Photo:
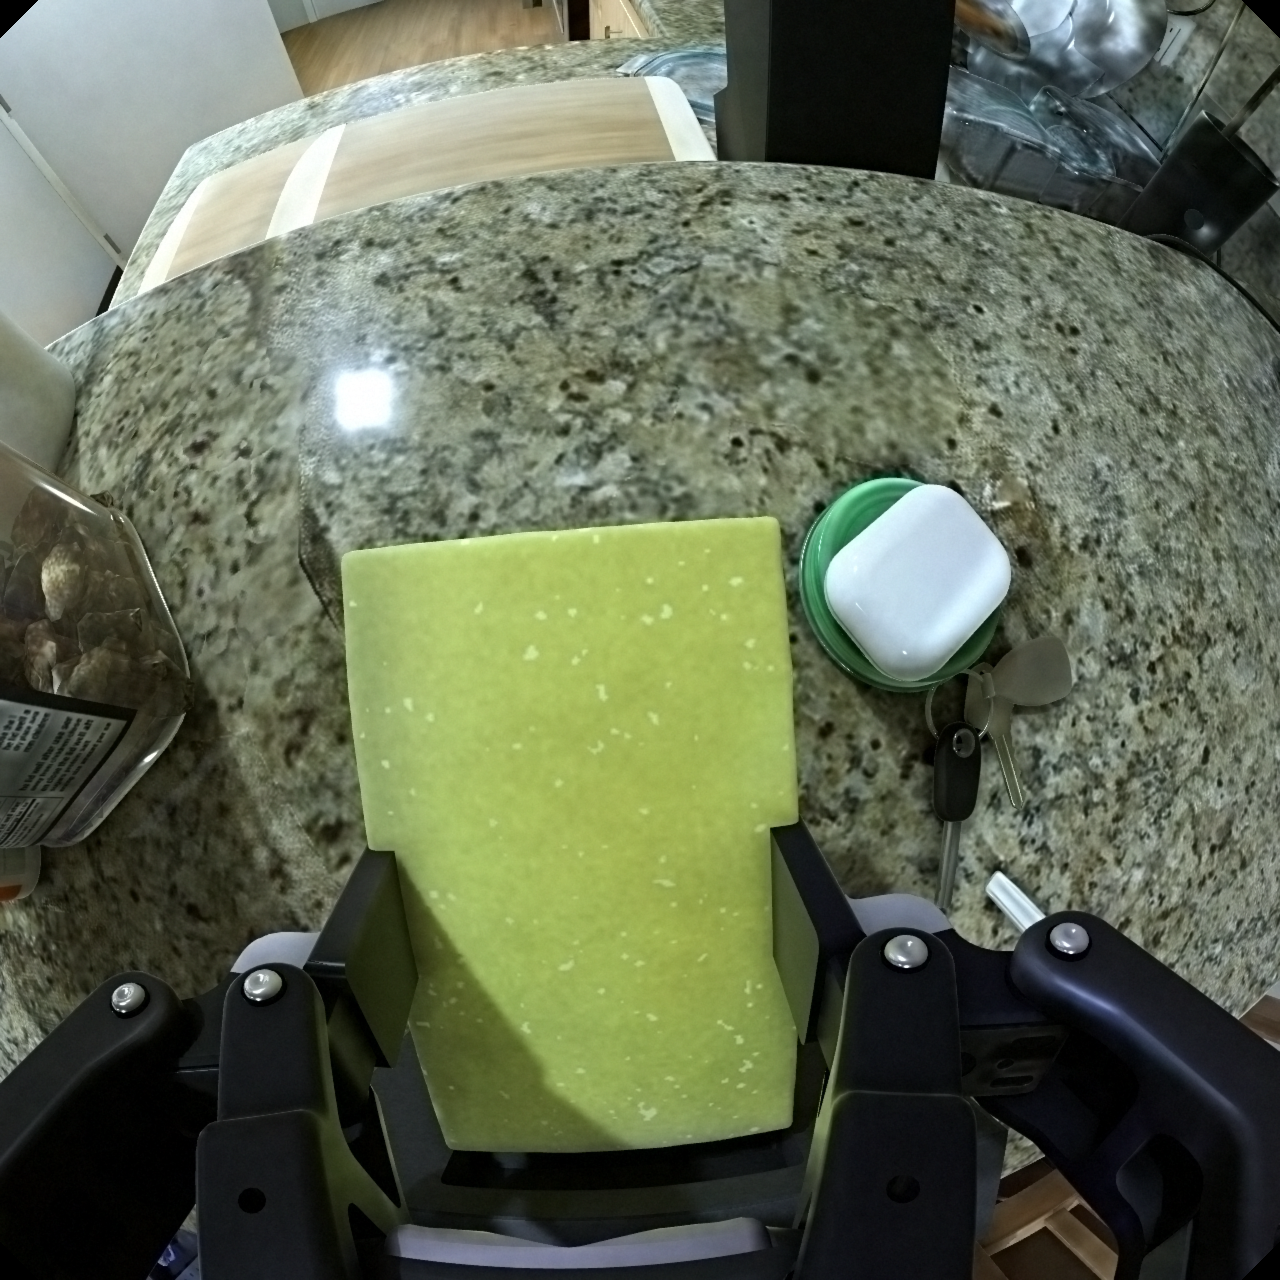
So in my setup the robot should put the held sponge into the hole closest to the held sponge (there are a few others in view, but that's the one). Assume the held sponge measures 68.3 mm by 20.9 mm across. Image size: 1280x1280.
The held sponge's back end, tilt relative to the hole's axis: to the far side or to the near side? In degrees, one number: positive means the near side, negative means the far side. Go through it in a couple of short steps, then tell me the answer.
If it were straight, the held sponge would be seen about 56° from end-on
It's seen about 45° from end-on
Its back end leans 56 - 45 = 11° to the near side, so its leading end points to the far side
Answer: 11

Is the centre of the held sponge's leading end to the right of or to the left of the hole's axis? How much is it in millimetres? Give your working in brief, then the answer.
Leading end at (618, 1120), hole at (620, 1154)
Gap along the axis ≈ 9.3 mm
Pushed straight in, it lands at (622, 1153)
Its miss has a component of 2.0 px right
Scale that way ≈ 4.8 px/mm
Offset = 2.0 / 4.8 = 0.4 mm
Answer: 0.4 mm right

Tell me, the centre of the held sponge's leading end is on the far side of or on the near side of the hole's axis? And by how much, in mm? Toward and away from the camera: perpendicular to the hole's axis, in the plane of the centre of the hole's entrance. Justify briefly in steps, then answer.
Leading end at (618, 1120), hole at (620, 1154)
Gap along the axis ≈ 9.3 mm
Pushed straight in, it lands at (622, 1153)
Its miss has a component of 0.8 px to the far side
Scale that way ≈ 2.56 px/mm
Offset = 0.8 / 2.56 = 0.3 mm
Answer: 0.3 mm to the far side

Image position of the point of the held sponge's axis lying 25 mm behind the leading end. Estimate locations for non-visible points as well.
(605, 1032)

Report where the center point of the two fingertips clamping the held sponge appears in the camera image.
(586, 850)

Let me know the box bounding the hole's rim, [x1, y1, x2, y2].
[437, 1104, 807, 1184]

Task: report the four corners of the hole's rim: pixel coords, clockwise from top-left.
(465, 1124), (778, 1104), (807, 1163), (437, 1184)

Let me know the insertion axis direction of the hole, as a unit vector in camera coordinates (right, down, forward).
[0.09, 0.98, -0.20]

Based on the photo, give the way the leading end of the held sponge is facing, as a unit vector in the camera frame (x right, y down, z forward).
[0.08, 1.00, 0.00]

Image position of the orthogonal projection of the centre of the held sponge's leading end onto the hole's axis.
(616, 1121)
